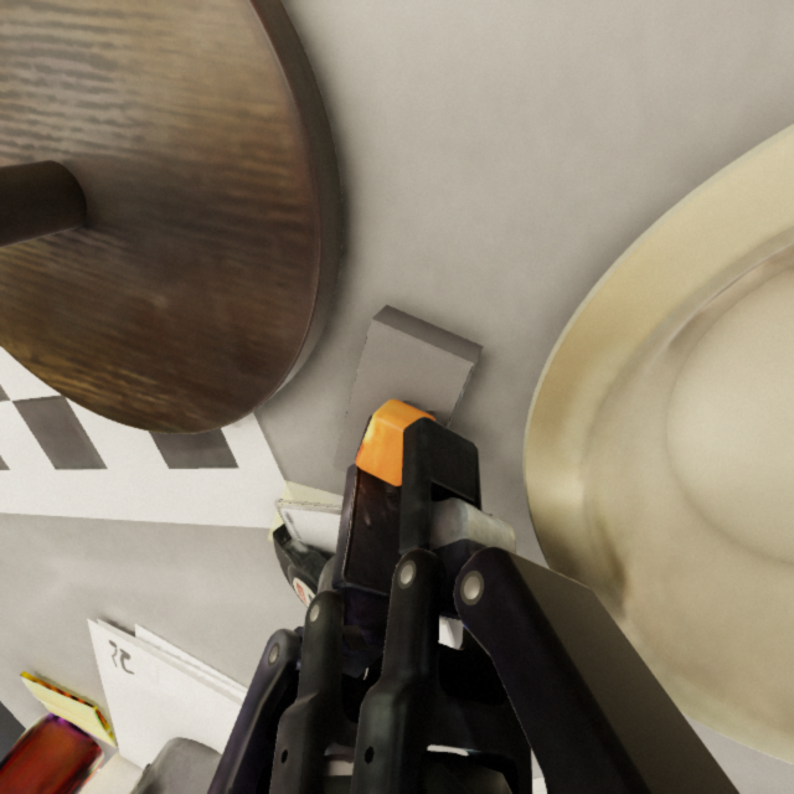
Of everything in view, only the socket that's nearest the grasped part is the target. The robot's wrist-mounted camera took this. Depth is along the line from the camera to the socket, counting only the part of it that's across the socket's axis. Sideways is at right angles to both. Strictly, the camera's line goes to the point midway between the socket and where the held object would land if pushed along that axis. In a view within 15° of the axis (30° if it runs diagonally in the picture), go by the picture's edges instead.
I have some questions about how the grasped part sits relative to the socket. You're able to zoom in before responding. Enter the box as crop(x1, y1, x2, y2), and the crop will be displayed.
crop(310, 320, 520, 530)
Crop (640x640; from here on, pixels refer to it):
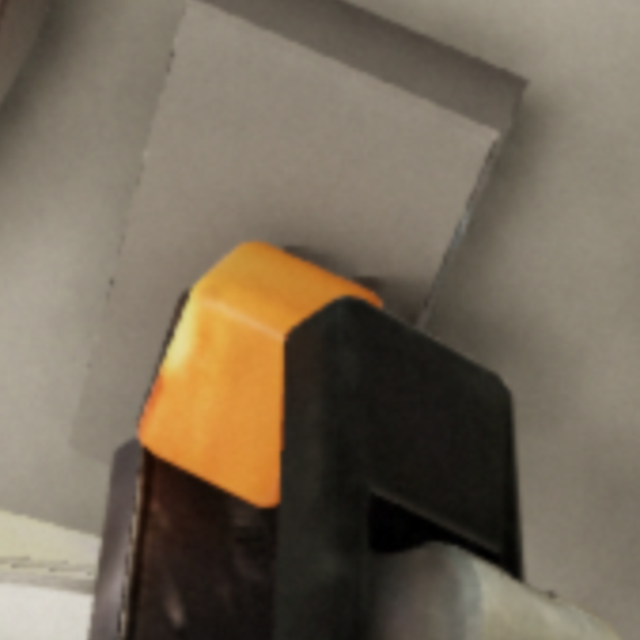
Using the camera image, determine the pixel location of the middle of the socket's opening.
(234, 391)
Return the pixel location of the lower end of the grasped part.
(286, 344)
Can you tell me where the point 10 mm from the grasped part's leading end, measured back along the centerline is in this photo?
(239, 388)
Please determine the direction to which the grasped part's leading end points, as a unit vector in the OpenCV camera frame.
[0.45, -0.35, 0.82]
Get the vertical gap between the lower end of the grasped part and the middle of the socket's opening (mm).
3 mm
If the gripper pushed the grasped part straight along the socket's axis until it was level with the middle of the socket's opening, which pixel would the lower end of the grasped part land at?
(295, 330)
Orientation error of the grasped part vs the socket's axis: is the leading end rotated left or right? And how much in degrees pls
Right, 8.7°
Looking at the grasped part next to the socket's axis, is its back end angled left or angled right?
Left
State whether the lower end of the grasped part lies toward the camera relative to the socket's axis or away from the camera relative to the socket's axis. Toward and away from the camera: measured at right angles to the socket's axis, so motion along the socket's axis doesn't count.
Toward
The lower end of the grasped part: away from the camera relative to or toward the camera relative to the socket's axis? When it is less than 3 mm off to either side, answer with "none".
Toward
